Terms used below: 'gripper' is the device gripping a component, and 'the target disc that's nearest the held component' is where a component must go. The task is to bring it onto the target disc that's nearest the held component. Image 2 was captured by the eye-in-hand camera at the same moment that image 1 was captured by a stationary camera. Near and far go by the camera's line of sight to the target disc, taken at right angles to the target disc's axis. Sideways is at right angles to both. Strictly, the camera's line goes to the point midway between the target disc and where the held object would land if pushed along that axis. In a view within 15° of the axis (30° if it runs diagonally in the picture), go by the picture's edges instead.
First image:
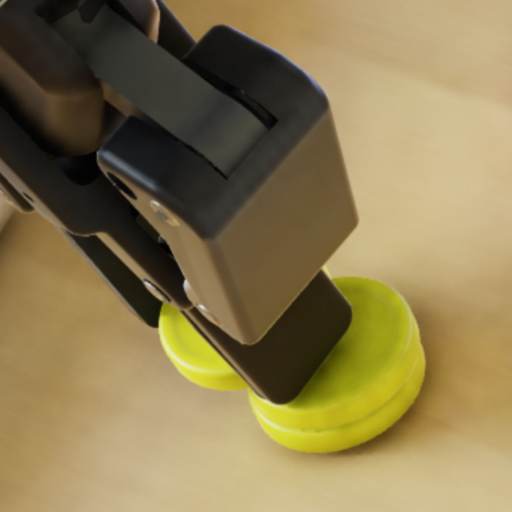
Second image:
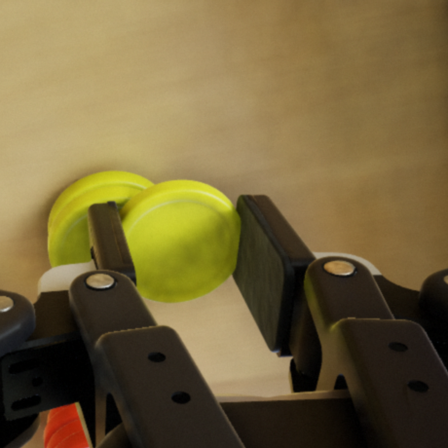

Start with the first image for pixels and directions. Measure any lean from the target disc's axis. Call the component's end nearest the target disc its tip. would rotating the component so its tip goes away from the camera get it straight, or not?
no

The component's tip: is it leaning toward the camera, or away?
away

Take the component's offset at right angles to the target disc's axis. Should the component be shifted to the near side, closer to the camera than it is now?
Yes

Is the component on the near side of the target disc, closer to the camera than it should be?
No

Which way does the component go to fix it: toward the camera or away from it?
Toward the camera, 12 mm.

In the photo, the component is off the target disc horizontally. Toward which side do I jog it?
The right side

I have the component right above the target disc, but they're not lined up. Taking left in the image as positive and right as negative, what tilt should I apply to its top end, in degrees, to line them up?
-5°

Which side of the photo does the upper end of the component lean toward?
The left.
